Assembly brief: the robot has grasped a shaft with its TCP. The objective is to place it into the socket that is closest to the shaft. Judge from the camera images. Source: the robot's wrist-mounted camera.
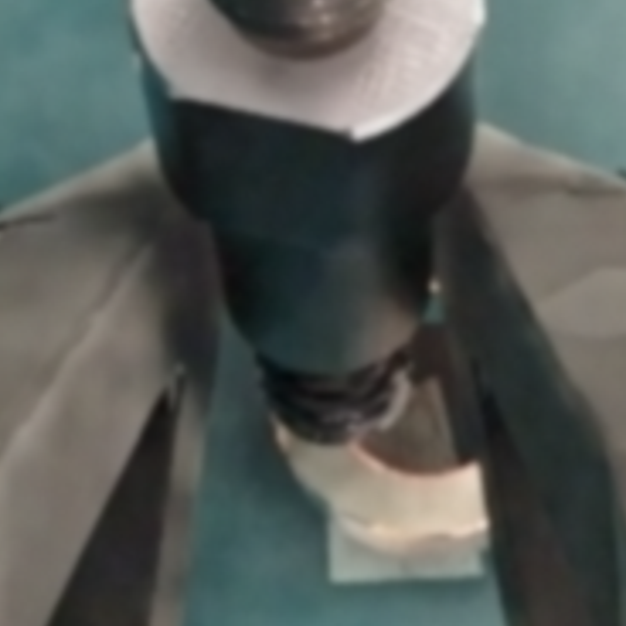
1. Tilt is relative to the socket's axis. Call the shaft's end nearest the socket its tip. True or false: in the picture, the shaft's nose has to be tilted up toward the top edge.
True

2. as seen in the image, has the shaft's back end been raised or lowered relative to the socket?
it's been raised.

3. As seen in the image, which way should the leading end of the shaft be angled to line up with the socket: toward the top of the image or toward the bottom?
top

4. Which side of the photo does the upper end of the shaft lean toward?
The right.

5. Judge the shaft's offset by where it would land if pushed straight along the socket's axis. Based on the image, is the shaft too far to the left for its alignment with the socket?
Yes

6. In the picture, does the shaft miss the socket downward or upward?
It misses downward in the picture.

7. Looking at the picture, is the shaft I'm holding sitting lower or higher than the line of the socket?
lower

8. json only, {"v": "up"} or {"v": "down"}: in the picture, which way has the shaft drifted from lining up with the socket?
{"v": "down"}
